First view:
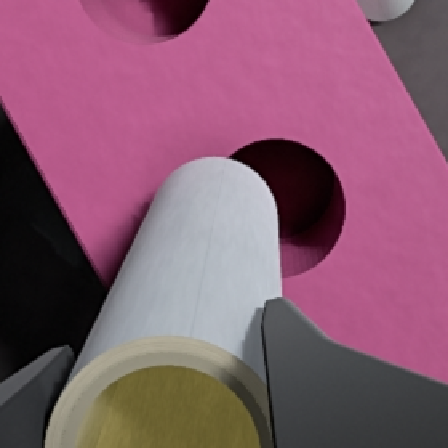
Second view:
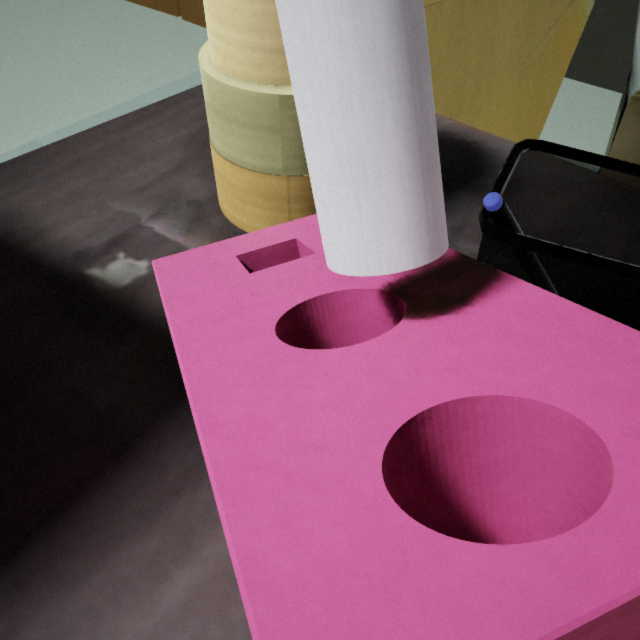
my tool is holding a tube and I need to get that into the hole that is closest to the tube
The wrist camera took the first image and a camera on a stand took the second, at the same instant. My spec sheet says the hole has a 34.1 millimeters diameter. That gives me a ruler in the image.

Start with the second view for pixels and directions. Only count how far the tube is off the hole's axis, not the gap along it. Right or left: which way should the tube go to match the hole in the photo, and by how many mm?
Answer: Left, 14 mm
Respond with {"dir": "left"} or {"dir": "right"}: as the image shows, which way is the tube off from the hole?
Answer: {"dir": "right"}
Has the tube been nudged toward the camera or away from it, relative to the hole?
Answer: Toward it
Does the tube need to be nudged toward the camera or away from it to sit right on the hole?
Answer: Away from it
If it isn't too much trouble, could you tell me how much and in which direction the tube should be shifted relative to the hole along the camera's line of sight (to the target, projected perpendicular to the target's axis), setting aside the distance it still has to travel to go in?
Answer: 3 mm away from the camera
